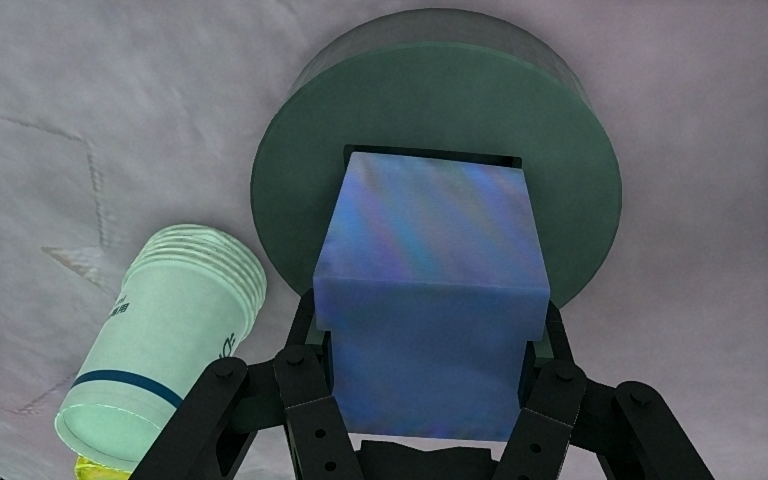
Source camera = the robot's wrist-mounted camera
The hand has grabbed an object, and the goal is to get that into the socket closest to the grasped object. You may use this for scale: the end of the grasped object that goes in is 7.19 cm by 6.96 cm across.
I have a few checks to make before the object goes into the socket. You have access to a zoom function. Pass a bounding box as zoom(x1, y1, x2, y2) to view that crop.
zoom(200, 10, 670, 480)
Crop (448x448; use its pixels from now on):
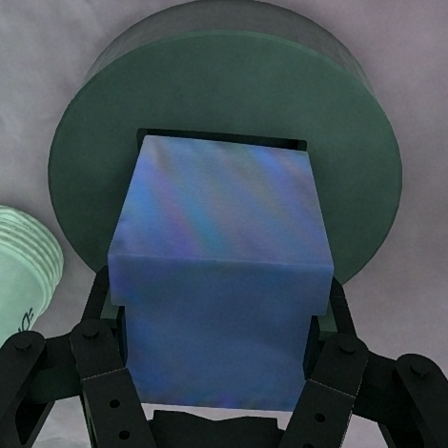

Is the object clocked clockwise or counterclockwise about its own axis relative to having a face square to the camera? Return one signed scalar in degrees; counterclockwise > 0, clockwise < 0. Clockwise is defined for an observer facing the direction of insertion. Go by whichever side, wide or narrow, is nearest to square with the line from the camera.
-5

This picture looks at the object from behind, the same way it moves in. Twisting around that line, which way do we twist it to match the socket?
Counterclockwise.

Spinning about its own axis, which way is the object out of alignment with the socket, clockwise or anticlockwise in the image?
It's out clockwise.

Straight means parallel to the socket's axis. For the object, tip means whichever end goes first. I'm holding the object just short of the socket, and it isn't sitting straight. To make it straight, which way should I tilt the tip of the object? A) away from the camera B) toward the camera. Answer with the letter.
B

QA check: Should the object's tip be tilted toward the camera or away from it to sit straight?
The tip should be tilted 5° toward the camera.

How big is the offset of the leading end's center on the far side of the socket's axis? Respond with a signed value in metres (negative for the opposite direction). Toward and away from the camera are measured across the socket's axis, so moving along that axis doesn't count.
0.000

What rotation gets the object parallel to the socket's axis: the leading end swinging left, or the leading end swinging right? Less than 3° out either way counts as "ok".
ok

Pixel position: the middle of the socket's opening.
(218, 205)

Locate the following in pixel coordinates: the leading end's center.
(220, 214)

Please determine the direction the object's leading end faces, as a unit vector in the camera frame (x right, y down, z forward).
[0.08, -0.54, 0.84]

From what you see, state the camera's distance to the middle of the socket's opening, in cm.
23.9 cm

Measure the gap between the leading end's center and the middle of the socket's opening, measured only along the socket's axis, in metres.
0.006 m

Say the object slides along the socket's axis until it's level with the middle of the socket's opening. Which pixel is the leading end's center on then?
(220, 205)
